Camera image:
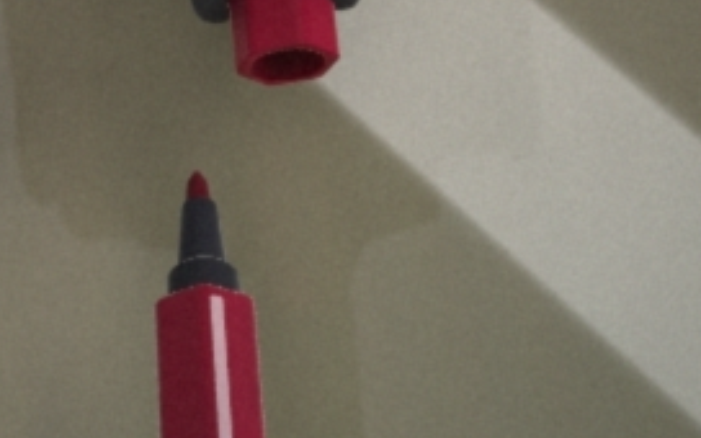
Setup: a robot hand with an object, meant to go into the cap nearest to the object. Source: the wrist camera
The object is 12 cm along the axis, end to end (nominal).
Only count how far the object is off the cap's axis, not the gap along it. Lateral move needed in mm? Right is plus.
10.9 mm
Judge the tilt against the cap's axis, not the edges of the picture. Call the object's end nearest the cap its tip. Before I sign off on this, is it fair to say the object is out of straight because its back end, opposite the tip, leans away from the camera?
No
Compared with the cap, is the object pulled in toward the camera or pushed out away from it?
Pulled in
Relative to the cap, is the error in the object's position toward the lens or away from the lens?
Toward the lens
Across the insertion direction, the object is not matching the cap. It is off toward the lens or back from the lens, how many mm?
Toward the lens, 4.3 mm.
